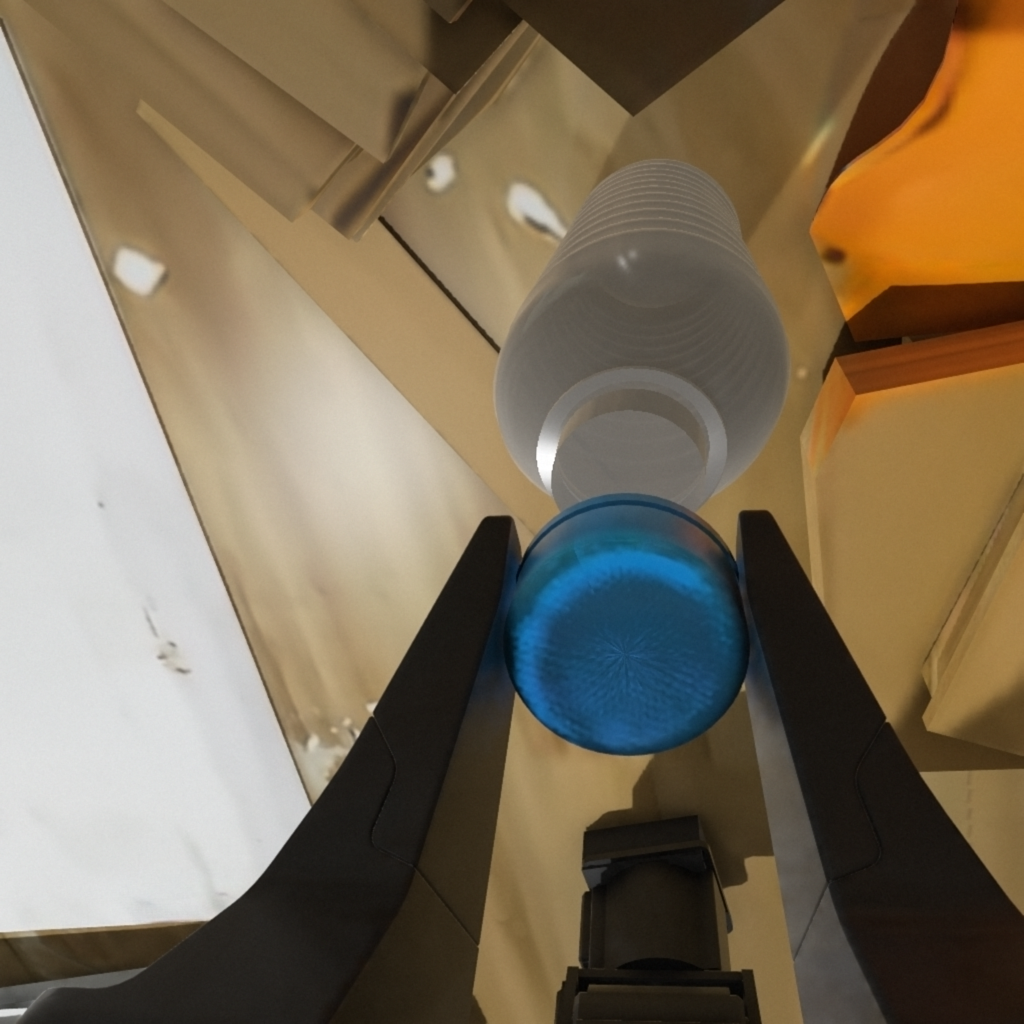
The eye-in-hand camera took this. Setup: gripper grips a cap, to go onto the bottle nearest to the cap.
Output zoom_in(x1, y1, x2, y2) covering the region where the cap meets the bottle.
zoom_in(390, 350, 900, 860)
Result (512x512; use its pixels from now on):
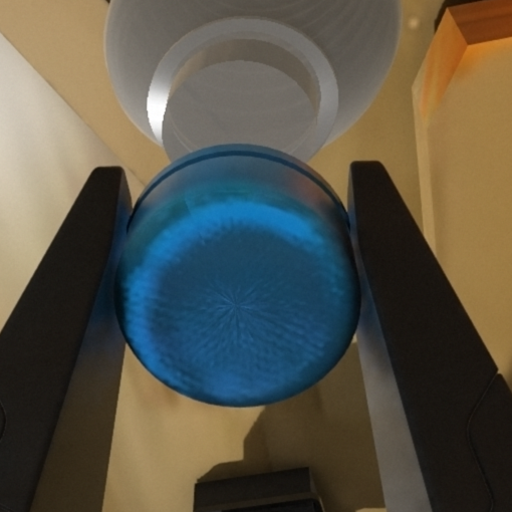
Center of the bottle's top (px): (238, 131)
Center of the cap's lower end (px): (238, 252)
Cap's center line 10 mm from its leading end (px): (237, 283)
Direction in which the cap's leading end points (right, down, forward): [0.12, -0.33, 0.94]
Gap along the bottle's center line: 33.8 mm
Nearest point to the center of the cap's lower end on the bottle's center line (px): (237, 240)
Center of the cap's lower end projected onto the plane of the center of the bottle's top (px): (239, 141)
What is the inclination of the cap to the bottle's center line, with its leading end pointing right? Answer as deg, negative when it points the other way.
1
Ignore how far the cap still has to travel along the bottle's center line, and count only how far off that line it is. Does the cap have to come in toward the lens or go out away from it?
in
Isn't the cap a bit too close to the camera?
No
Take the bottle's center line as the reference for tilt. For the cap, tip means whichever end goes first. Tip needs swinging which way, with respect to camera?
Toward the camera.
